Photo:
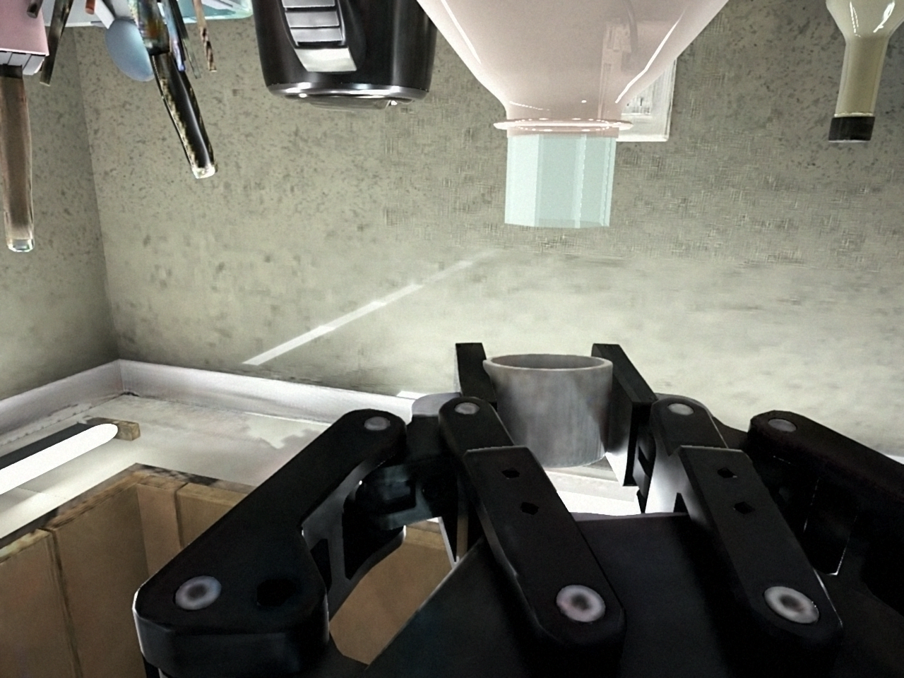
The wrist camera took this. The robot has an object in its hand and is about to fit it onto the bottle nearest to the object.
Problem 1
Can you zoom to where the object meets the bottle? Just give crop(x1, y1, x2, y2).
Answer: crop(360, 150, 690, 480)
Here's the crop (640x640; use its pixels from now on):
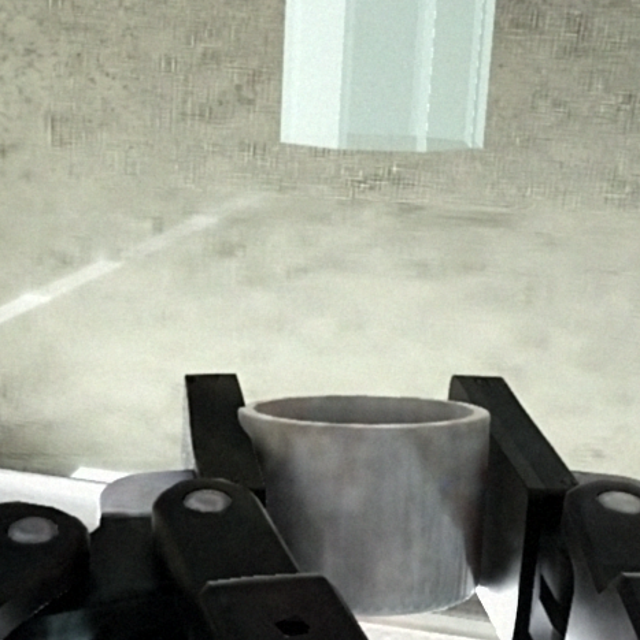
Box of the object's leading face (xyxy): [238, 391, 489, 426]
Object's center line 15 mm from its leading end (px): [359, 520]
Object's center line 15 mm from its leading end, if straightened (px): [355, 514]
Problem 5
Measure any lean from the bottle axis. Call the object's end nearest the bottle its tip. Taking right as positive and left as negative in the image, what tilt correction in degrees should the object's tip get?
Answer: 2°
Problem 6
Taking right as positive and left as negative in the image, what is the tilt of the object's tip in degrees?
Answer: -2°
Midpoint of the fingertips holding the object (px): [335, 439]
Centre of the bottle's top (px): [379, 141]
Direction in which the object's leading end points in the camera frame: [0.01, -0.99, -0.11]
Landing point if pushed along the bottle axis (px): [378, 148]
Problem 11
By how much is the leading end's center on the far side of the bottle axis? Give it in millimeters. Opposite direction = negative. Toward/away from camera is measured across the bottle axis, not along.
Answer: -10
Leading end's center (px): [362, 407]
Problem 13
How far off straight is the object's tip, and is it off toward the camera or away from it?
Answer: 10°, away from the camera
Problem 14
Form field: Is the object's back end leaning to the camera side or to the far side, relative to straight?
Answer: The back end leans 10° to the camera side.
